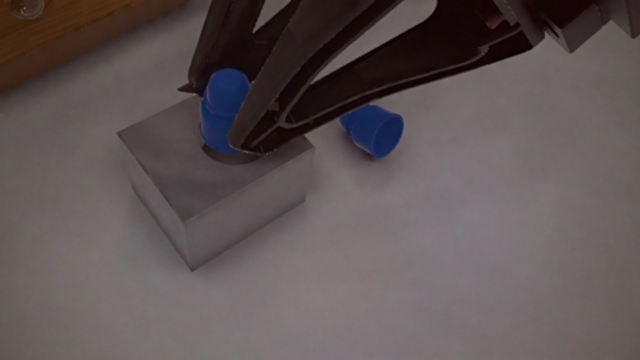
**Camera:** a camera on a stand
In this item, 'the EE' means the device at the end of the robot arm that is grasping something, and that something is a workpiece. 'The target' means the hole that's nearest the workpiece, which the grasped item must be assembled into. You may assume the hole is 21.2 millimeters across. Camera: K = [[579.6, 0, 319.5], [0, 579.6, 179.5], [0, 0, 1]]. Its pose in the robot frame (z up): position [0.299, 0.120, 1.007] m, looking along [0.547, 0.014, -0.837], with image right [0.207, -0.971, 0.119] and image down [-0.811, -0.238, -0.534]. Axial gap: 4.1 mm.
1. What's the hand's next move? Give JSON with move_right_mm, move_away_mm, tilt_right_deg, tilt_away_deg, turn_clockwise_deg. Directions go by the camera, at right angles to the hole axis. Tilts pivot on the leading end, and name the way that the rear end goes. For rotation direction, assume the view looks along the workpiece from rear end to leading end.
{"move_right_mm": 1.2, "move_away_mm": 1.4, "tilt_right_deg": 1, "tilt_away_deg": 0, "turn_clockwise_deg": 0}
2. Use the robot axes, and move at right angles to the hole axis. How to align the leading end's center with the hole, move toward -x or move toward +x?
+x
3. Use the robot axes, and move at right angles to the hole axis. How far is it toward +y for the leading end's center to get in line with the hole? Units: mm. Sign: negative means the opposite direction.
-1
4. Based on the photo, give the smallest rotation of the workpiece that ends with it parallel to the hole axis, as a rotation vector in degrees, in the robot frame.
[1, 0, 0]
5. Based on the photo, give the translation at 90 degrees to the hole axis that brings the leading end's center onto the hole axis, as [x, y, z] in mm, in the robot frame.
[1.7, -0.8, 0.0]
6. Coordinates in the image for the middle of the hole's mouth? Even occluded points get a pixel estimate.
(235, 133)
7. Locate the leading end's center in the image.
(230, 128)
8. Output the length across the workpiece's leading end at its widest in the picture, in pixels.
61 px
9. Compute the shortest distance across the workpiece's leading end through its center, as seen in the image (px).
48 px
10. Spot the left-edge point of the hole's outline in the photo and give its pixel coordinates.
(196, 133)
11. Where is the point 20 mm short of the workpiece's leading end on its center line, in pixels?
(228, 79)
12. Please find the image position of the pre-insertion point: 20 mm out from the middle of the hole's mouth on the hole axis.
(235, 85)
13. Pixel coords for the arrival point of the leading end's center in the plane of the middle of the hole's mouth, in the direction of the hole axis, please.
(230, 137)
